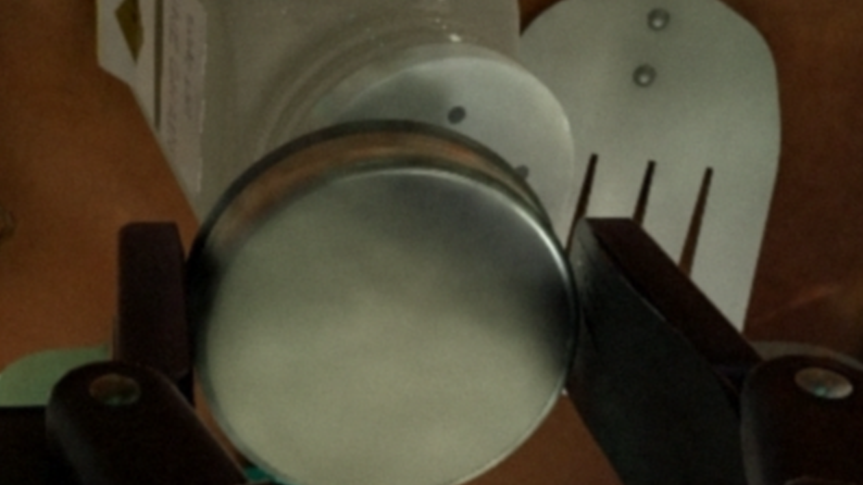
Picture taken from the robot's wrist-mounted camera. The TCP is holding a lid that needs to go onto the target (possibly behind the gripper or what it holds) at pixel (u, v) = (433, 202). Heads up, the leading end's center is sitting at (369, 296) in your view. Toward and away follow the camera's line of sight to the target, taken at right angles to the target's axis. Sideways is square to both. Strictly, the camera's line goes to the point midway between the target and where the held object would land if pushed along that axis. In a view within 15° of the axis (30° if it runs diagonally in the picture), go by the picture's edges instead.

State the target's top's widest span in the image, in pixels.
319
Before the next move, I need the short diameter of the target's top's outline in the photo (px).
242
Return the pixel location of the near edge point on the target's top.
(357, 97)
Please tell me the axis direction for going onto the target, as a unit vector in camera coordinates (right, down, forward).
[-0.23, -0.47, 0.85]
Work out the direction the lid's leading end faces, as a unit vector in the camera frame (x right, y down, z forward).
[-0.01, -0.36, 0.93]
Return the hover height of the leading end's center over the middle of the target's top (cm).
1.13
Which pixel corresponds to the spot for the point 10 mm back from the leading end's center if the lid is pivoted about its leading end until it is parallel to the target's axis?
(404, 346)
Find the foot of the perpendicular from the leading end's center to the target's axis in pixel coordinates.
(474, 250)
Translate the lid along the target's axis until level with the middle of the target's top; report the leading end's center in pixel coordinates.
(335, 246)
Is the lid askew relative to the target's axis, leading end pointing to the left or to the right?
Right
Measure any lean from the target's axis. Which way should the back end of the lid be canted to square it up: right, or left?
It should be canted right.
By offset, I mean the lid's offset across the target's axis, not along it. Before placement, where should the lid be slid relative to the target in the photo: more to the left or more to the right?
It should be slid more to the right.
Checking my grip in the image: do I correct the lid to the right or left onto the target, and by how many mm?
Right, 12.9 mm
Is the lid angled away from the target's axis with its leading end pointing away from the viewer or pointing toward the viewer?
Away
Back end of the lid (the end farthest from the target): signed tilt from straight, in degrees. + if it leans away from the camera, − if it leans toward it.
-14°
